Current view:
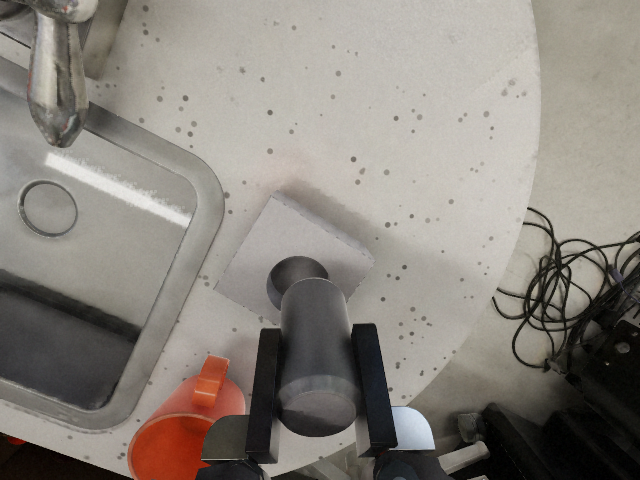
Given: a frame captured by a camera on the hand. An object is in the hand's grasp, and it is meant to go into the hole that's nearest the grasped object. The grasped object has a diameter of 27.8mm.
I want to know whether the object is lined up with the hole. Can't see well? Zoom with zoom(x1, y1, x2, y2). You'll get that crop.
zoom(190, 190, 480, 480)
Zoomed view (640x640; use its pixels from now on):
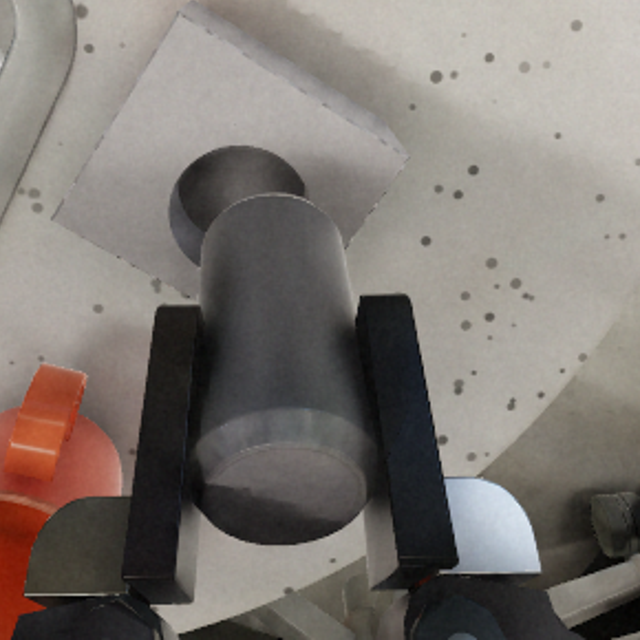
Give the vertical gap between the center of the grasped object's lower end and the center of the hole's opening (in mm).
10 mm
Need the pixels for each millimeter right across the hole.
4.7
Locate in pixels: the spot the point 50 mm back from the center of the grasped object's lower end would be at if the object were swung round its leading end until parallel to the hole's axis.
x=279, y=390
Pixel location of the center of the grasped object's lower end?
x=271, y=239
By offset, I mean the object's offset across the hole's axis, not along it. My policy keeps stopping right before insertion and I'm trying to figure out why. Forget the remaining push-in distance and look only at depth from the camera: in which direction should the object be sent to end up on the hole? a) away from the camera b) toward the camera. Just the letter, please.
b
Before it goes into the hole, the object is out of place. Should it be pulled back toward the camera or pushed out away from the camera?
Pulled back
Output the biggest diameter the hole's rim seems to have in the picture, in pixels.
142 px
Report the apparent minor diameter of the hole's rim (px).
133 px
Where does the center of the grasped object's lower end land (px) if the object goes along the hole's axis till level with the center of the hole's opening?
x=270, y=220
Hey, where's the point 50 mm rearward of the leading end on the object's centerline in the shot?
x=283, y=468
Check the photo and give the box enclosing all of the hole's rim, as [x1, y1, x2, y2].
[168, 145, 310, 278]
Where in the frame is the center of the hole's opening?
x=240, y=213
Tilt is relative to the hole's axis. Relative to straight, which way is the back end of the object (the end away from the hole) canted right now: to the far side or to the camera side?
Far side
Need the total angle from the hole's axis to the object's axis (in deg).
15.7 degrees
